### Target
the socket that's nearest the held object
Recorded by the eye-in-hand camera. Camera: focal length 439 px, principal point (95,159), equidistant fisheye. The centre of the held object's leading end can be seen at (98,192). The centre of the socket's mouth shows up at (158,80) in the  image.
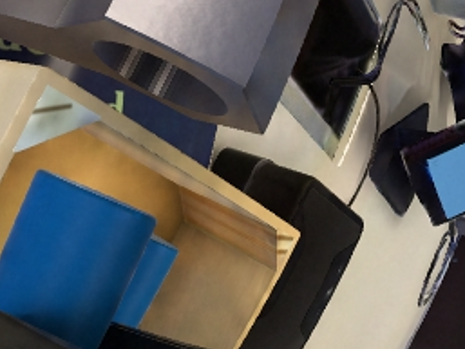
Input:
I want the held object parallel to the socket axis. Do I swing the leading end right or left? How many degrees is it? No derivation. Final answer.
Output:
right, 4°
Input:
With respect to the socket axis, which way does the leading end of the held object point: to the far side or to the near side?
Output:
far side
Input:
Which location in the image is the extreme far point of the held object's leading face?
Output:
(99,191)
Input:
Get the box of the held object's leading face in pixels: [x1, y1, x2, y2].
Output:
[38, 167, 158, 218]
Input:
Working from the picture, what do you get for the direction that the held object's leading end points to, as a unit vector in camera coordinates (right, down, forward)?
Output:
[0.39, -0.92, 0.04]
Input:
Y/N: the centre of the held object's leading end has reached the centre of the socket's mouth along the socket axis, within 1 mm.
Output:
no
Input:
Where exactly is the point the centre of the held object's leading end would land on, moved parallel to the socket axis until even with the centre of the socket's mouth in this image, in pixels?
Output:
(155,80)
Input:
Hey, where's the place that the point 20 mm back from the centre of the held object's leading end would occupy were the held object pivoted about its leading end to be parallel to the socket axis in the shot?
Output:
(58,270)
